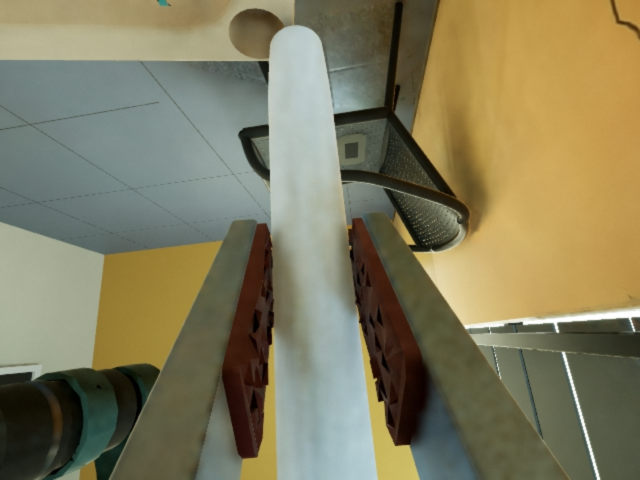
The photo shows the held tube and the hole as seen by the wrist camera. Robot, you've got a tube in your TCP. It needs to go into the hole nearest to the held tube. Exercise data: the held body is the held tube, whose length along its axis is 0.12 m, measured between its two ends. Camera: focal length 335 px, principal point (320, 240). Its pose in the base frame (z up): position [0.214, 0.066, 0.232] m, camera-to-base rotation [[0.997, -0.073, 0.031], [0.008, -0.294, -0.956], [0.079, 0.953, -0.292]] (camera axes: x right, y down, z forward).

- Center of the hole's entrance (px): (258, 35)
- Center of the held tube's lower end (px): (296, 49)
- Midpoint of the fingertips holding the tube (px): (311, 252)
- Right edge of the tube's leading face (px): (322, 49)
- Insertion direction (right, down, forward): [-0.08, -0.95, 0.29]
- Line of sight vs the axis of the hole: 41 degrees
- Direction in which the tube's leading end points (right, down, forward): [-0.08, -0.93, 0.35]
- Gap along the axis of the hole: 3.7 mm
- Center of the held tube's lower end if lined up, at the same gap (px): (258, 45)
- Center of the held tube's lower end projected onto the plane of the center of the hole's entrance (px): (295, 39)
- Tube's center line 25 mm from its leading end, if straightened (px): (301, 122)

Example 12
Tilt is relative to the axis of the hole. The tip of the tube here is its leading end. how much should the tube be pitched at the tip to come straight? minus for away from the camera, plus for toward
+4°

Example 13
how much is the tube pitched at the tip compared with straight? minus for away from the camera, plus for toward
-4°

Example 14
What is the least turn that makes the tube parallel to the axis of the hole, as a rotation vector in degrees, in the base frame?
[4, 0, 0]

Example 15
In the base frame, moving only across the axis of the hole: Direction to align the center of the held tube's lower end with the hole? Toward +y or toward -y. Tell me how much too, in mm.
2.0 mm +y

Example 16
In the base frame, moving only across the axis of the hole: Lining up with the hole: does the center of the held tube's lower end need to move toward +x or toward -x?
-x

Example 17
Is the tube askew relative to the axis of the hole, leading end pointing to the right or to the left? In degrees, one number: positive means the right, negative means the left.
0

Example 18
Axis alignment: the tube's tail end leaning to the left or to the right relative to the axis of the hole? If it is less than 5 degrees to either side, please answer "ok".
ok

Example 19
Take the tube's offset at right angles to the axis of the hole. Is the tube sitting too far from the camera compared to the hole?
Yes

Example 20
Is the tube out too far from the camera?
Yes

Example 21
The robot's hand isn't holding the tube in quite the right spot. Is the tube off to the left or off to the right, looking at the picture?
It's off to the right.
